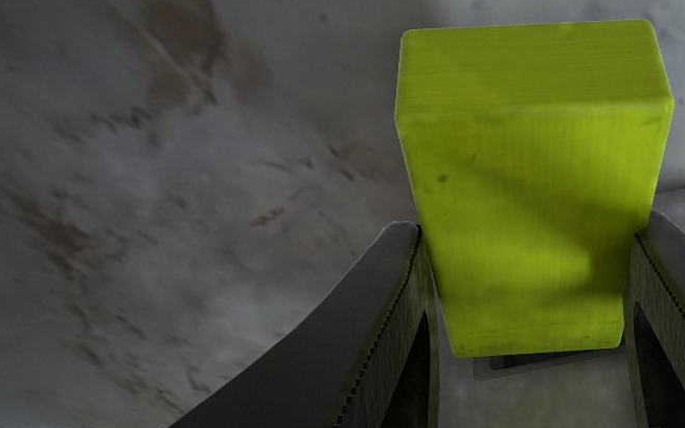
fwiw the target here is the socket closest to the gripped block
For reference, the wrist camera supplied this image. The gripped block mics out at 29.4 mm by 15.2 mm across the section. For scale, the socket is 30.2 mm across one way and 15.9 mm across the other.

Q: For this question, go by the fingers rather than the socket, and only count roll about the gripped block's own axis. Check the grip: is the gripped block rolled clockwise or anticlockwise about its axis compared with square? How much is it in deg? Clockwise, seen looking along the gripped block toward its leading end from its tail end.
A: 1.1° anticlockwise

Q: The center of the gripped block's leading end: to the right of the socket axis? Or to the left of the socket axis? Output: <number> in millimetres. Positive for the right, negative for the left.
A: -5.3

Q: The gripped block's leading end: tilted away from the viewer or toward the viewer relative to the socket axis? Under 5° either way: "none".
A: Away

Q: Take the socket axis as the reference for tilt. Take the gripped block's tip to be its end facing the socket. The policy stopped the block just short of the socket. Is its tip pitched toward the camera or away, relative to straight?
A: Its tip is pitched away from the camera.

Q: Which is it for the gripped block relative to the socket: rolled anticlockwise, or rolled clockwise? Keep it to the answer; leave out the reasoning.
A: Clockwise

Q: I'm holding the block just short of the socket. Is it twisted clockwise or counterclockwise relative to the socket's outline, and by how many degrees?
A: Clockwise, 1.6 degrees.

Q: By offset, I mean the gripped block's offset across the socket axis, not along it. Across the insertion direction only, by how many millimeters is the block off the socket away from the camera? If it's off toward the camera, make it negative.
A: -2.1 mm

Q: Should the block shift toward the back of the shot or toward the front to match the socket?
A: Toward the back

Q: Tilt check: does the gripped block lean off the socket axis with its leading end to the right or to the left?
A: Left

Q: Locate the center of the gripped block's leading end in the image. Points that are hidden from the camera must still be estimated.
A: (534, 316)

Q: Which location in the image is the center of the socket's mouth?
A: (565, 322)

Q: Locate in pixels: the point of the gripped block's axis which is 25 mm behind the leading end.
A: (533, 237)

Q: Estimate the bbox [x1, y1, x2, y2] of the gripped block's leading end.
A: [452, 276, 620, 360]

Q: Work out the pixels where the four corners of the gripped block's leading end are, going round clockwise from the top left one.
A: (452, 285), (609, 276), (620, 350), (452, 360)

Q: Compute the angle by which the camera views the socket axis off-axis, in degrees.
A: 41.4

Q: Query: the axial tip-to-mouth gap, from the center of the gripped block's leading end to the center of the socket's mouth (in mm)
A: 6.5

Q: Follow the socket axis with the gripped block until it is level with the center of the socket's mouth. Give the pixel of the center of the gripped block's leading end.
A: (541, 339)
